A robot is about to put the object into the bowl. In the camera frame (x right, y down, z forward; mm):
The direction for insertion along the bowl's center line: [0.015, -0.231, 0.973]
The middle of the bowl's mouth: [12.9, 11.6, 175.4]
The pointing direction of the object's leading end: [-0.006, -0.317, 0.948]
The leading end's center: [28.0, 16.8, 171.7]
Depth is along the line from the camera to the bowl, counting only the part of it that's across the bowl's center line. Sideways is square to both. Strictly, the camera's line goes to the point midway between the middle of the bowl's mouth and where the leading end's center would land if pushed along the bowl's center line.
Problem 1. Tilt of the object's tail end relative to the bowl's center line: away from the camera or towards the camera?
Away
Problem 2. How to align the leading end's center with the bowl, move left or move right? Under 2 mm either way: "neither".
Left
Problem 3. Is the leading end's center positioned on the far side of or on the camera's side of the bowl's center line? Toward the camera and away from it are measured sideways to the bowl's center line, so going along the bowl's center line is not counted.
Far side
